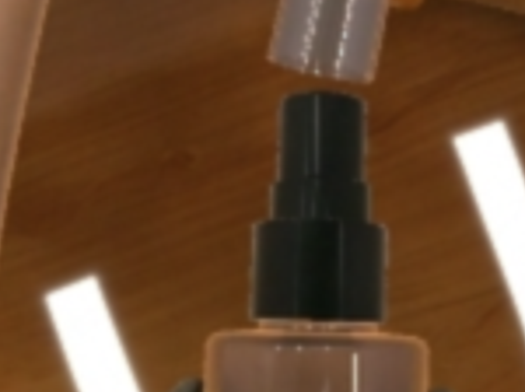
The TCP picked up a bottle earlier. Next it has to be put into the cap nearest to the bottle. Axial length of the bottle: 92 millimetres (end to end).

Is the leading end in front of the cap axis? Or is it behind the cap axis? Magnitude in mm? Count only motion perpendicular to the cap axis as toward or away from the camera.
Hard to tell from this view: probably between 14 mm in front and 7 mm behind. I'd look again from closer, or from another side.
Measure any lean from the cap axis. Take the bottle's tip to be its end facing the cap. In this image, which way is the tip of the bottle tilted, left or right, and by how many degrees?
Left, 10 degrees
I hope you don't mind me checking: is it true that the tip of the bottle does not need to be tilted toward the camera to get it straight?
No
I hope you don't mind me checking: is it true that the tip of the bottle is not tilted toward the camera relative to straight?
Yes
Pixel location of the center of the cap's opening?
[320, 69]
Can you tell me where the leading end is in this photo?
[322, 101]
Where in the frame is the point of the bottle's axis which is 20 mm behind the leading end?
[320, 216]
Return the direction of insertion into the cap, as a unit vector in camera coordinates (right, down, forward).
[0.21, -0.98, -0.07]
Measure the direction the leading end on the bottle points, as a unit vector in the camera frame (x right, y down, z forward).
[0.03, -0.99, 0.11]
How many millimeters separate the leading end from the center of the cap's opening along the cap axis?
6 mm
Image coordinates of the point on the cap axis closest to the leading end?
[313, 102]
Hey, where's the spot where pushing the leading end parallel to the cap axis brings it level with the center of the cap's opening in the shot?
[330, 65]
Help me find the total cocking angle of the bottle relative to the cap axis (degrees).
14
